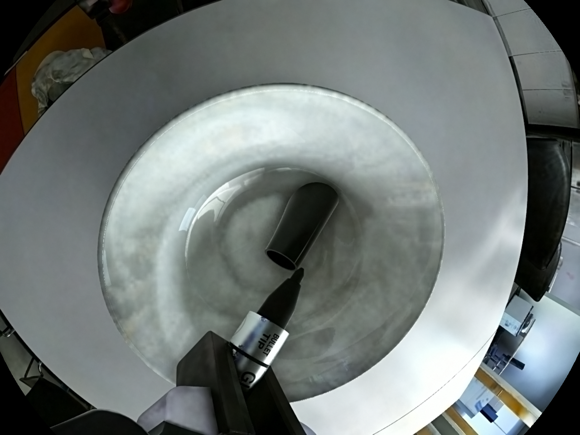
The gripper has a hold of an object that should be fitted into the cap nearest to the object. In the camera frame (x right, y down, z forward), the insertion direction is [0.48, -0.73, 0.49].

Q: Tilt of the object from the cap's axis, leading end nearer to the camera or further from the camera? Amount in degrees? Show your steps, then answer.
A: If it were straight, the object would be seen about 70° from end-on
It's seen about 68° from end-on
Its back end leans 70 - 68 = 2° nearer to the camera, so its leading end points further from the camera
=> Further, 2°

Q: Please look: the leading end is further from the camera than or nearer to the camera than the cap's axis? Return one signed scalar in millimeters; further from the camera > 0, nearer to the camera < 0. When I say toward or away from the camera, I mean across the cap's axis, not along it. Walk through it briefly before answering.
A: Leading end at [302, 268], cap at [280, 260]
Gap along the axis ≈ 0.9 mm
Pushed straight in, it lands at [303, 266]
Its miss has a component of 6.7 px nearer to the camera
Scale that way ≈ 0.85 px/mm
Offset = 6.7 / 0.85 = 7.9 mm
=> -7.9

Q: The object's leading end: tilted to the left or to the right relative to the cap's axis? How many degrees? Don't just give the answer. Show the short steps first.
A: Leading end at [302, 268]
30 mm back along its center line: [259, 338]
If it were straight, that would be at [260, 339]
The difference has a component of 1.6 px to the left
At about 3.01 px/mm, that's 1.6 / 3.01 = 0.5 mm
Its back end leans asin(0.5 / 30) = 1° that way, so its leading end points to the right
=> Right, 1°

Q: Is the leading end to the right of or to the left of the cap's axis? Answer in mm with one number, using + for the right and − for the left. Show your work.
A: Leading end at [302, 268], cap at [280, 260]
Gap along the axis ≈ 0.9 mm
Pushed straight in, it lands at [303, 266]
Its miss has a component of 22.5 px to the right
Scale that way ≈ 2.57 px/mm
Offset = 22.5 / 2.57 = 8.8 mm
=> 8.8

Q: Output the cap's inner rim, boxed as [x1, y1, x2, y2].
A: [266, 250, 295, 269]

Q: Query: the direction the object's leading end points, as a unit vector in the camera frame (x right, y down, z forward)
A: [0.49, -0.70, 0.53]

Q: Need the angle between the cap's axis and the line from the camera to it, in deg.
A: 71°

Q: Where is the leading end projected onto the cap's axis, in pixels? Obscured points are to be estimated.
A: [279, 262]
